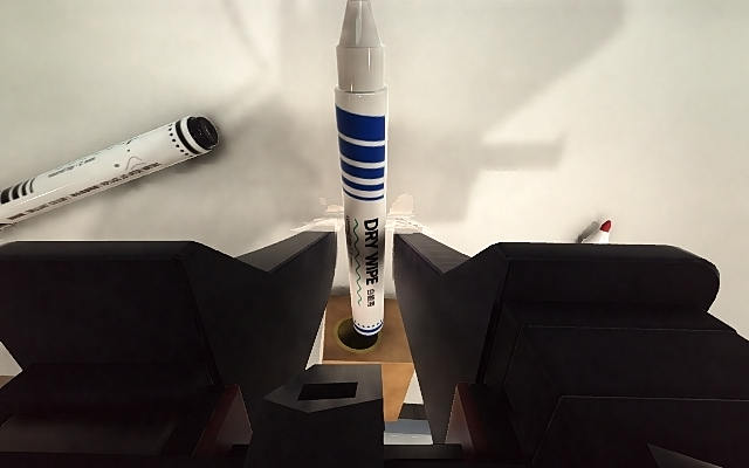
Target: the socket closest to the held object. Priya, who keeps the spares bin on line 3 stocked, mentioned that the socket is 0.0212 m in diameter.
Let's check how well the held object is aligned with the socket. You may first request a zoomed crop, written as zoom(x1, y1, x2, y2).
zoom(280, 220, 440, 380)
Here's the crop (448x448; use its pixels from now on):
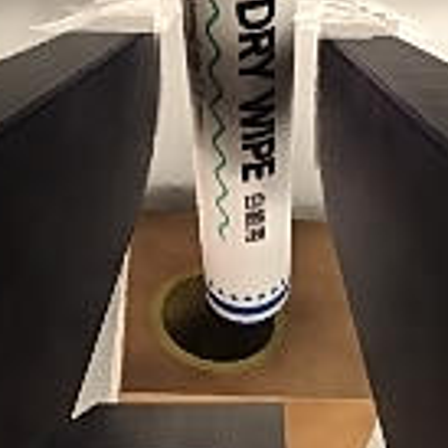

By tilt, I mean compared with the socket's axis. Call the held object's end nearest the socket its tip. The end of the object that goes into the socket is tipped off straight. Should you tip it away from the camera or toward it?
toward

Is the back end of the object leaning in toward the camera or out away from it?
toward

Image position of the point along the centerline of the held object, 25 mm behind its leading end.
(245, 212)

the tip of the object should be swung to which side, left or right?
left

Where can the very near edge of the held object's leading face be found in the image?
(243, 330)

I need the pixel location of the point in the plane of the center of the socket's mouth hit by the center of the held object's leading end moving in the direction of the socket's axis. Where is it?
(243, 317)

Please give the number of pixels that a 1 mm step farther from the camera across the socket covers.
4.1

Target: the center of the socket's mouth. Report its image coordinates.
(218, 315)

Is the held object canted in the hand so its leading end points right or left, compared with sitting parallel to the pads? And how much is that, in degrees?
0.1° right
